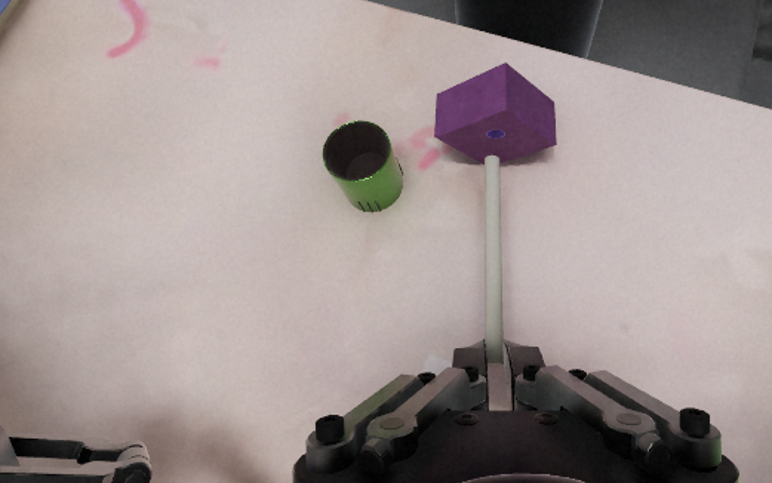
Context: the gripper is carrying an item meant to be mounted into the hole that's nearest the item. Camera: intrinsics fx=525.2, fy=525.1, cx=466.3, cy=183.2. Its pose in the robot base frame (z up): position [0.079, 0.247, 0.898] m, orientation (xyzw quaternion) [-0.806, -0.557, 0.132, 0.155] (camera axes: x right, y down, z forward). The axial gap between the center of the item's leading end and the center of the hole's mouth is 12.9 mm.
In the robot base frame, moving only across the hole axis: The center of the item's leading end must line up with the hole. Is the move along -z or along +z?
+z
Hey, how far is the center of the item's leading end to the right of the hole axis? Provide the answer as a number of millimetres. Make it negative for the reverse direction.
-1.9
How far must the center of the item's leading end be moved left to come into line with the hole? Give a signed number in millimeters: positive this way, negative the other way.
-1.9
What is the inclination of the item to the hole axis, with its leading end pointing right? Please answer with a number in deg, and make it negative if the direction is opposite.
-0.8
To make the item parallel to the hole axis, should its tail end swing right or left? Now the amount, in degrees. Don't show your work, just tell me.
0.8° left
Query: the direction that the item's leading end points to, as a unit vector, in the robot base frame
[-0.92, 0.35, -0.16]
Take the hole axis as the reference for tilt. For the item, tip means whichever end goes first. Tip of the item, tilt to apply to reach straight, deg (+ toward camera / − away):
9.3°
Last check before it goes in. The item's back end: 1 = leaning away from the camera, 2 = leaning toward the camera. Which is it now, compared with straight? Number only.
2
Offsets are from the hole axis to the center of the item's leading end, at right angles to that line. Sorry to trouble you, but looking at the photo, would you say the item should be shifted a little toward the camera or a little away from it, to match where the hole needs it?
toward
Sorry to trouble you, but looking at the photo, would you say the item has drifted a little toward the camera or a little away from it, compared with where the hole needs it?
away
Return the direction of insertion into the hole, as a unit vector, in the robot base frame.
[-0.93, 0.37, 0.00]
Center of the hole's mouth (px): [495, 134]
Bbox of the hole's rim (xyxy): [487, 130, 504, 138]
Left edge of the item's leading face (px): [484, 159]
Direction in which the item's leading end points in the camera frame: [0.02, -0.84, 0.54]
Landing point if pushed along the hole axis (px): [492, 137]
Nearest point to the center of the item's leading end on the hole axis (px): [495, 156]
